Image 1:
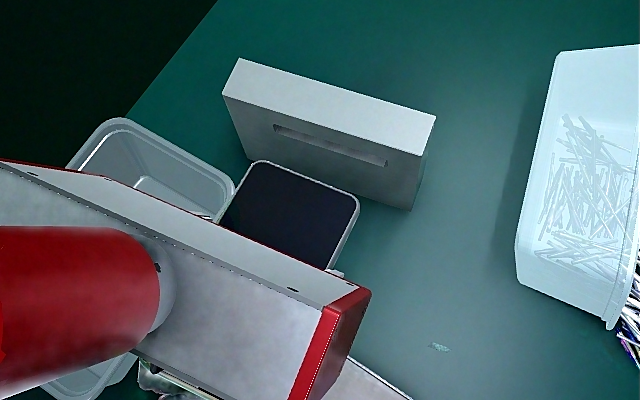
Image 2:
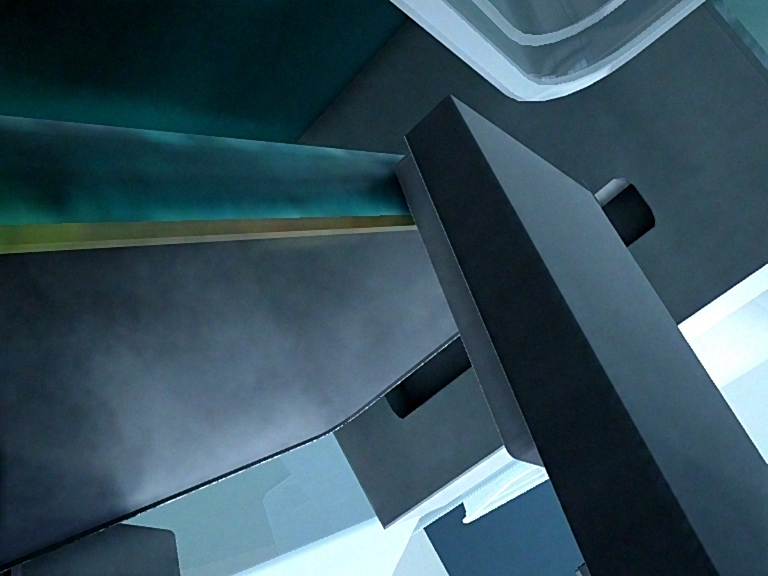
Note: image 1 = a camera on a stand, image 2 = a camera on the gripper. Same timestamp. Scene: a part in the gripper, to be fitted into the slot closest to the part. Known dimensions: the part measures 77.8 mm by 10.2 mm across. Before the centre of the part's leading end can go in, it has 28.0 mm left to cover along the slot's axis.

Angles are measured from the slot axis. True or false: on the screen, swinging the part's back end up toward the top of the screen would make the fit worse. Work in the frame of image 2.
False
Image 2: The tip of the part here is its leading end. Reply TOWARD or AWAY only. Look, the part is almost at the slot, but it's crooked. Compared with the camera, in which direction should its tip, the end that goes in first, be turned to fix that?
TOWARD
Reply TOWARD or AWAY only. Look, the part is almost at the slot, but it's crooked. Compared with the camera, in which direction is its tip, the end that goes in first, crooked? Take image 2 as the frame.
AWAY
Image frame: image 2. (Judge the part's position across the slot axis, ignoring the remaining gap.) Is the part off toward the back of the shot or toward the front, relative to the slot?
Toward the front
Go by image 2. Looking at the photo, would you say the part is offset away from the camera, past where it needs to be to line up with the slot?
No
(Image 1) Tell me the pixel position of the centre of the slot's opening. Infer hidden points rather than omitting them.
(329, 145)
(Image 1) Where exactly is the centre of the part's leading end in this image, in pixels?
(309, 179)
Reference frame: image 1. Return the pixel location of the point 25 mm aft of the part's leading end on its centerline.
(292, 211)
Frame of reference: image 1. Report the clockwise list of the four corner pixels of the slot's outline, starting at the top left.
(272, 123), (388, 159), (387, 168), (274, 132)
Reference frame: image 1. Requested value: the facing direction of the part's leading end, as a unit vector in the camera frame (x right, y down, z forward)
[0.43, -0.80, 0.42]
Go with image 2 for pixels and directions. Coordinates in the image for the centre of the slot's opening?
(501, 307)
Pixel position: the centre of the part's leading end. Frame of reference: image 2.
(450, 313)
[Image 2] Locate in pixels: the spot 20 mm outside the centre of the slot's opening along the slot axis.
(455, 311)
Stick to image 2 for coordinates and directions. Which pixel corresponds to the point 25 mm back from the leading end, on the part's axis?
(390, 328)
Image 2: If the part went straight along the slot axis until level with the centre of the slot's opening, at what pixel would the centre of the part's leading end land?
(516, 307)
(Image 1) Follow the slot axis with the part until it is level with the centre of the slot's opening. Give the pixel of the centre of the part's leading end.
(324, 142)
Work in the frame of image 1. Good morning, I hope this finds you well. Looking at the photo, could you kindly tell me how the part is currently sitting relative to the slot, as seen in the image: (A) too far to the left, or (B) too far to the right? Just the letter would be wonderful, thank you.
A
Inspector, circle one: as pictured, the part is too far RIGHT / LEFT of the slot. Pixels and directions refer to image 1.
Left
